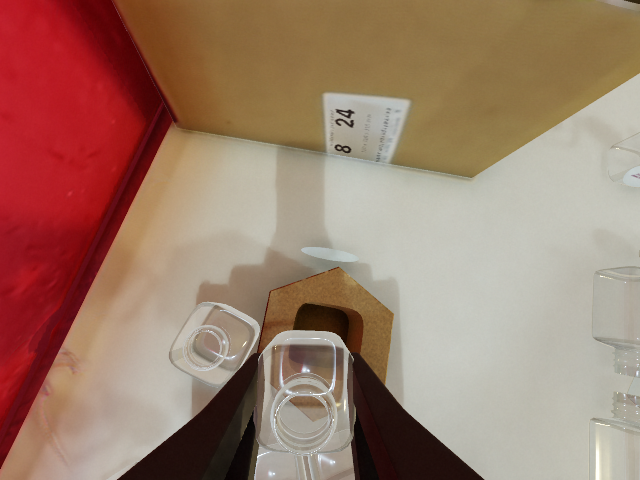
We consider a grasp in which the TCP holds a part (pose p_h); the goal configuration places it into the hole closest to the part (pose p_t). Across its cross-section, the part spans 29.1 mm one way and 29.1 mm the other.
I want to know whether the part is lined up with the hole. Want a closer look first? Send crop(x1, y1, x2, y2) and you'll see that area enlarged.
crop(210, 270, 420, 480)
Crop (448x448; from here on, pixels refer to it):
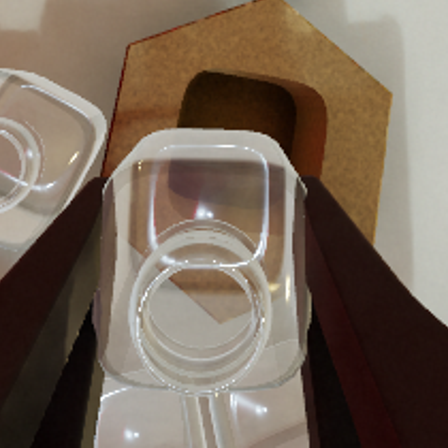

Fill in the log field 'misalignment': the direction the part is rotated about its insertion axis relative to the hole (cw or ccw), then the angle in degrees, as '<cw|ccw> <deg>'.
ccw 9

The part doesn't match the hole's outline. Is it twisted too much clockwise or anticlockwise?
anticlockwise

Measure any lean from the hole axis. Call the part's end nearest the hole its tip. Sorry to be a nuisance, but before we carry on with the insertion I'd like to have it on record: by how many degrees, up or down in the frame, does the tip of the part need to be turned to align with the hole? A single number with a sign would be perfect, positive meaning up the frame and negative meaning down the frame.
-3°

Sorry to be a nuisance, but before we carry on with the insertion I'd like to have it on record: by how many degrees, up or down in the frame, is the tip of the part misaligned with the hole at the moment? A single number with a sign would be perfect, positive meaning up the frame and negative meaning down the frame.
+3°

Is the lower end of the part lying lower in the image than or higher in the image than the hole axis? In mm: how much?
9.7 mm lower

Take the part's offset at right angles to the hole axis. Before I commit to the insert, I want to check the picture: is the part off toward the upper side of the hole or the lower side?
It's off toward the lower side in the picture.

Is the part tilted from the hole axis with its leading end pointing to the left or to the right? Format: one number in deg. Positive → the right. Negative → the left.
6
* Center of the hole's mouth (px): (249, 150)
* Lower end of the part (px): (207, 206)
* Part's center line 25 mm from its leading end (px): (205, 241)
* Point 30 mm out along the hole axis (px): (276, 166)
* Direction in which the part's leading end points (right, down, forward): [-0.02, 0.16, 0.99]

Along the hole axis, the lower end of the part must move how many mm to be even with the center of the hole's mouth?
Unclear when looking along the axis: probably 0 to 15 mm. A side view would settle it.
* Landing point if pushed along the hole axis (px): (205, 203)
